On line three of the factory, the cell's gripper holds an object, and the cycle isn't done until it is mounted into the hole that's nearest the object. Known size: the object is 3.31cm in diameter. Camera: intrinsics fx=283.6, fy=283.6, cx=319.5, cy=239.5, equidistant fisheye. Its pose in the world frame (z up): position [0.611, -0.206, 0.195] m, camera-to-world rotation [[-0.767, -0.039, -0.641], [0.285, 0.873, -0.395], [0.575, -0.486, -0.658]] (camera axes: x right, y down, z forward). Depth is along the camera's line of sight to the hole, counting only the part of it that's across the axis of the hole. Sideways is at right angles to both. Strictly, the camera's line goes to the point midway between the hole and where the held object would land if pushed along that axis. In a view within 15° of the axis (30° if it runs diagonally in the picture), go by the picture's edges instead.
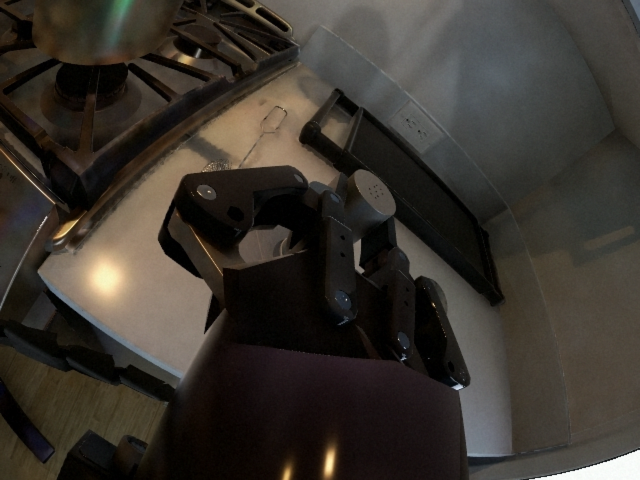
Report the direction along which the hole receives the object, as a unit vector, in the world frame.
[0.00, 0.00, -1.00]
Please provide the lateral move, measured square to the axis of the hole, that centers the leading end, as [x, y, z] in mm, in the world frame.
[2.8, 1.4, 0.0]
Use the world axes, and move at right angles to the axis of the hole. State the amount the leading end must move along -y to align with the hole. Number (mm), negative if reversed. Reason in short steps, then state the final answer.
Move toward the bottom of the picture ≈ -0.3 mm, along [-0.53, 0.85, 0.00]
Move to the far side ≈ -3.2 mm, along [-0.85, -0.53, 0.00]
y: -0.3 × 0.85 + -3.2 × -0.53 = 1.4 mm
Answer: -1.4
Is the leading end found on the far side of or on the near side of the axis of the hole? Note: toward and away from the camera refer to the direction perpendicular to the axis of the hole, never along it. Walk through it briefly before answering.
Leading end at [299, 256], hole at [294, 260]
Gap along the axis ≈ 2.6 mm
Pushed straight in, it lands at [297, 258]
Its miss has a component of 3.2 px to the far side
Scale that way ≈ 1.0 px/mm
Offset = 3.2 / 1.0 = 3.2 mm
Answer: far side
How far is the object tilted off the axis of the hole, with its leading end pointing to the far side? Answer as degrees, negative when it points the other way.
-1
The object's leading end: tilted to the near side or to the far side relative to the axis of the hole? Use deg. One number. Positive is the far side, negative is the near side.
-1
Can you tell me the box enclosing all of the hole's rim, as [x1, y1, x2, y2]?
[272, 238, 314, 282]
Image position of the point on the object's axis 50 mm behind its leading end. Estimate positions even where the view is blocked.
[342, 220]
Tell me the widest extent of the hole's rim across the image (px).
49 px
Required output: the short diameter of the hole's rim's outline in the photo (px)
36 px
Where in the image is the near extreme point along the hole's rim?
[280, 272]
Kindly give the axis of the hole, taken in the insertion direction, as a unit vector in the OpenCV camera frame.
[-0.58, 0.49, 0.66]
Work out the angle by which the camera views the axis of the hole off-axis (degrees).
42°
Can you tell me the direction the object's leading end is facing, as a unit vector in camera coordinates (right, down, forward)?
[-0.58, 0.49, 0.65]
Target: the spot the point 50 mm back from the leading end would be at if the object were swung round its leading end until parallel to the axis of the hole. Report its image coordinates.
[342, 220]
